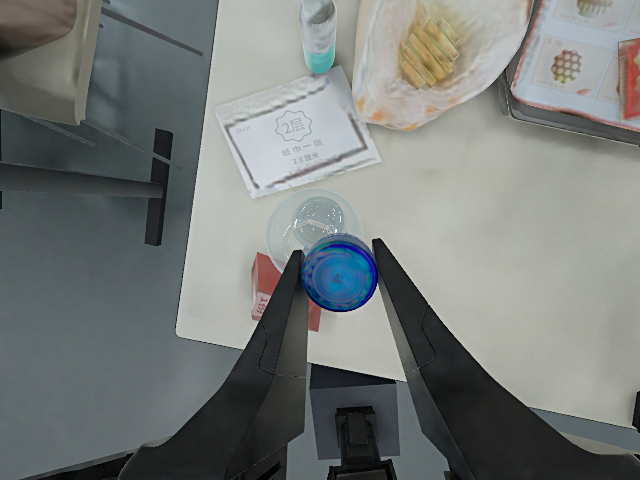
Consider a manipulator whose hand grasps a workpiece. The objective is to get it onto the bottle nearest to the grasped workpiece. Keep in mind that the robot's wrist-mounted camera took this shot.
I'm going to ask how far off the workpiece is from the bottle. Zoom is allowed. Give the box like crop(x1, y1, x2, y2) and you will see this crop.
crop(230, 200, 400, 370)
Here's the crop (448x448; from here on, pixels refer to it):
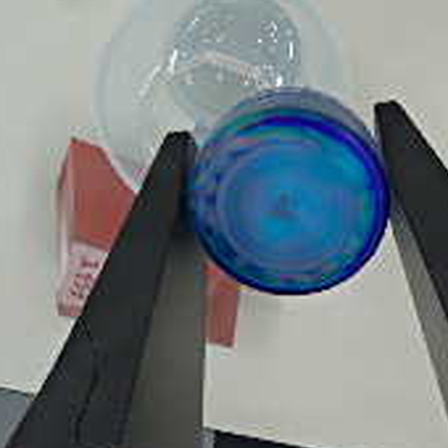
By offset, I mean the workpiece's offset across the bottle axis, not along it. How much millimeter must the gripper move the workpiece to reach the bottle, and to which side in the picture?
14.8 mm to the left
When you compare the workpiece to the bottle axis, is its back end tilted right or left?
Left
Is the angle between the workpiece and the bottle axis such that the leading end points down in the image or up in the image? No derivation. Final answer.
Up
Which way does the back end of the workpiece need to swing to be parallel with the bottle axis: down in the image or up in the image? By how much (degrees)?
5 deg up
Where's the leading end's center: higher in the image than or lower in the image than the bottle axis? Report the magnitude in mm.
7.3 mm lower
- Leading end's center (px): (289, 173)
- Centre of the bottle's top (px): (209, 127)
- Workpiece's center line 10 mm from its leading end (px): (287, 195)
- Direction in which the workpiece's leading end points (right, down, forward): [0.12, -0.25, 0.96]
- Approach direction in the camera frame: [0.03, -0.16, 0.99]
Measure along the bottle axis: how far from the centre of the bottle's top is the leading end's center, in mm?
Can't tell exactly from nearly end-on: about 0 to 8 mm. A side view would help.
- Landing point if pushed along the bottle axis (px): (287, 165)
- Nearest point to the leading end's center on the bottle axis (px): (207, 133)
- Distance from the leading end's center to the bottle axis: 16.5 mm
